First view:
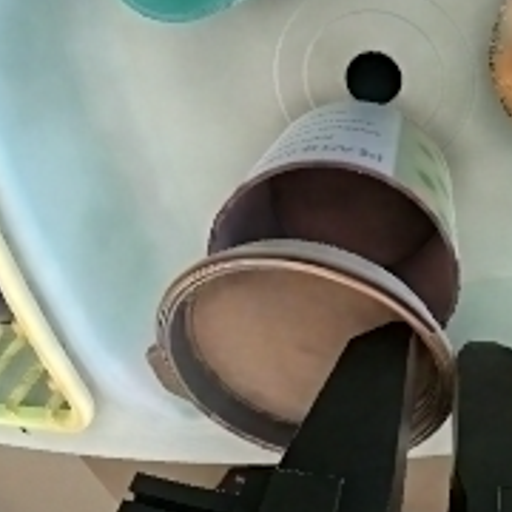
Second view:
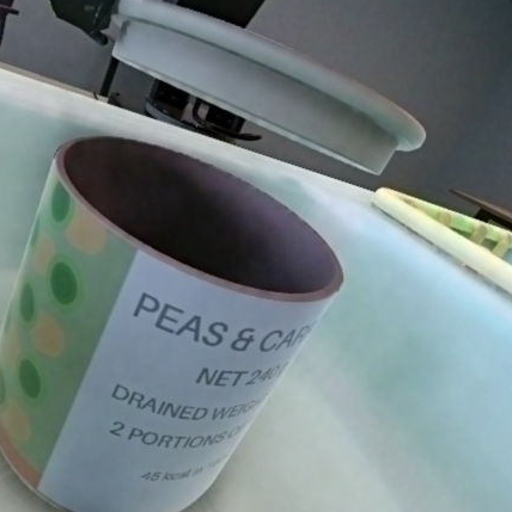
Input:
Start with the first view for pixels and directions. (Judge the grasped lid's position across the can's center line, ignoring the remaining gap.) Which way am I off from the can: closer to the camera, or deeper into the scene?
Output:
Deeper into the scene.

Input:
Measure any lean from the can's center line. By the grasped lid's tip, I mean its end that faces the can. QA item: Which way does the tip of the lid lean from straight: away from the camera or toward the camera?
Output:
The tip leans 6° toward the camera.

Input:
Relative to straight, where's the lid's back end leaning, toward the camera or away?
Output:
It's leaning away from the camera.
